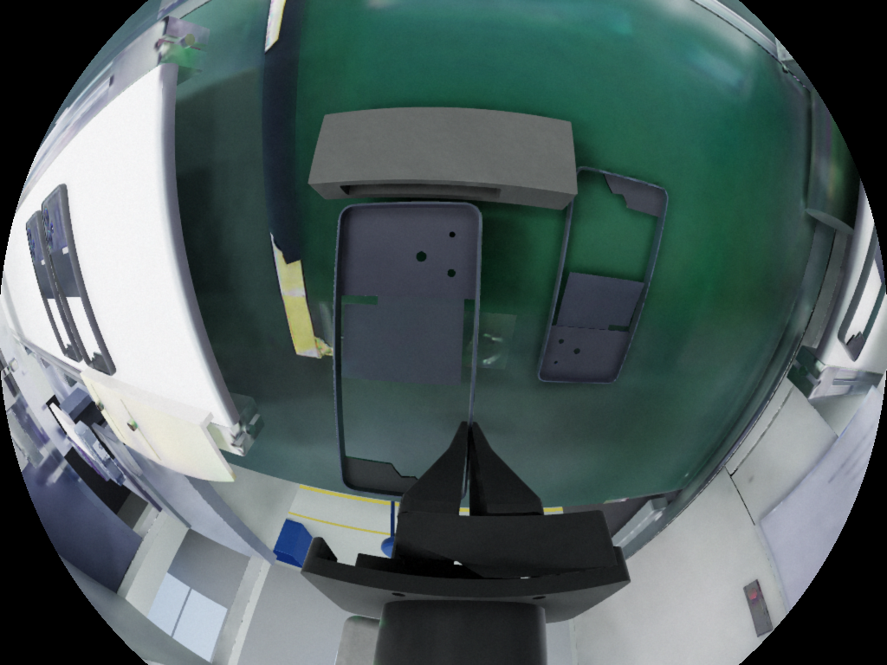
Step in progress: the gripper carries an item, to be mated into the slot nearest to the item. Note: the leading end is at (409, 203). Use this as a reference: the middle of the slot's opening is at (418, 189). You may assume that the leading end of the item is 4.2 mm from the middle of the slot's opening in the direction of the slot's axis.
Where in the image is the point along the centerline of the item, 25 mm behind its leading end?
(406, 248)
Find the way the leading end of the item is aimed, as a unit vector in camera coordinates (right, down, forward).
[0.04, -1.00, -0.08]
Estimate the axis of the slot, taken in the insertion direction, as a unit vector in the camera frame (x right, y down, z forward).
[0.07, -1.00, -0.03]
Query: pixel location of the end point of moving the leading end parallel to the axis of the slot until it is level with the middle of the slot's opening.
(410, 195)
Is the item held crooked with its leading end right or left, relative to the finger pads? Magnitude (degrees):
0.0 deg
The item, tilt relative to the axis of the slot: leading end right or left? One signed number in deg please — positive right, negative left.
-1.8
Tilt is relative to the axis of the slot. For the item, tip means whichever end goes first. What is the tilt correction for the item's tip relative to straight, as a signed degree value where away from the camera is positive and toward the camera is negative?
+2.3°
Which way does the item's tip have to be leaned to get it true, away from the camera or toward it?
Away
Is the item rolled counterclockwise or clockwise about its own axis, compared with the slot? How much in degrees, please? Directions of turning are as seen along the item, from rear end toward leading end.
0.9 deg counterclockwise
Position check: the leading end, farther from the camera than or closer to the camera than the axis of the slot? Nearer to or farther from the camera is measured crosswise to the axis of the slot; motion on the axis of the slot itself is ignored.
farther
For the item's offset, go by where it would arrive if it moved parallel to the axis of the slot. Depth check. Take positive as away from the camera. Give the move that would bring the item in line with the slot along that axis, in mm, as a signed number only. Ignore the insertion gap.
-10
